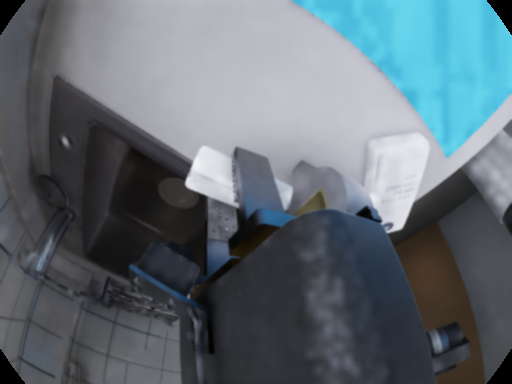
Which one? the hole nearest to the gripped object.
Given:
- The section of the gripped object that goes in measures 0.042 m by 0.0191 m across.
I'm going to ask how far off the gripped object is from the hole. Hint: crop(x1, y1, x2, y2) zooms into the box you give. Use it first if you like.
crop(170, 70, 410, 310)
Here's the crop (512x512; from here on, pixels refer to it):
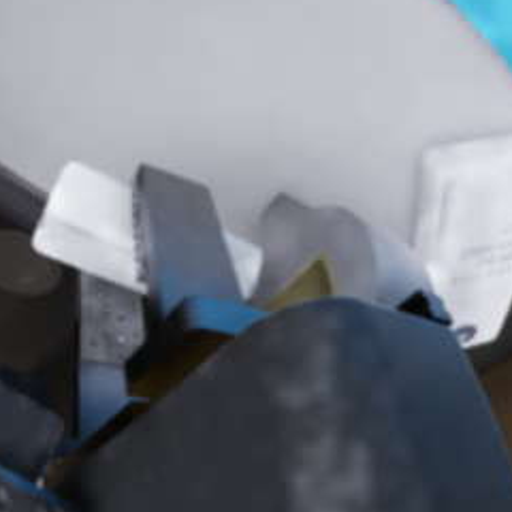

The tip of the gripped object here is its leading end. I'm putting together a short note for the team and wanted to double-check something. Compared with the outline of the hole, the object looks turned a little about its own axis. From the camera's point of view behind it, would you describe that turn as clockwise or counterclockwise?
Clockwise

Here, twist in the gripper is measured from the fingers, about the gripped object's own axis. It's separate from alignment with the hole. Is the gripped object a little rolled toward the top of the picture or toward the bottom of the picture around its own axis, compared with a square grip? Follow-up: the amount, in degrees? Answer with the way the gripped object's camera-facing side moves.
down, 26 degrees

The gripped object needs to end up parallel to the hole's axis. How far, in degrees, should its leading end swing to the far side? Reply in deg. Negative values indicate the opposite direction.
0

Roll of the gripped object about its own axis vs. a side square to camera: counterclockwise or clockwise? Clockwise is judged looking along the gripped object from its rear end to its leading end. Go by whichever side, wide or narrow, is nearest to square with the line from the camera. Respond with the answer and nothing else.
counterclockwise

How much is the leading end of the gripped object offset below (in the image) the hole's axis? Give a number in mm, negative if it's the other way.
0

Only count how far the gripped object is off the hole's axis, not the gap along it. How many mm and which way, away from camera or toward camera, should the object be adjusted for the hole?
2 mm toward the camera.

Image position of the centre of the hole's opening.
(289, 310)

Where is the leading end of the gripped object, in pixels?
(230, 286)

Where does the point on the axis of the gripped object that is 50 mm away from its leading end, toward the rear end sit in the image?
(100, 230)

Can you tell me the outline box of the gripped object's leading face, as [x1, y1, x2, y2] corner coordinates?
[199, 250, 267, 314]

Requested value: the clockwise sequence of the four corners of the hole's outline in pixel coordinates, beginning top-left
(253, 318), (322, 253), (334, 299), (256, 361)

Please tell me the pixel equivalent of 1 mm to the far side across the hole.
1.5

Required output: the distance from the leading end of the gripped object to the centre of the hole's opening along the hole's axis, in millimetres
26 mm

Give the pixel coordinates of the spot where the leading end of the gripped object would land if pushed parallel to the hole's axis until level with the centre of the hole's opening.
(286, 308)

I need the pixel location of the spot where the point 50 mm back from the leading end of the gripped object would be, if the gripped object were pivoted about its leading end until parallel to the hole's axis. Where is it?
(99, 233)
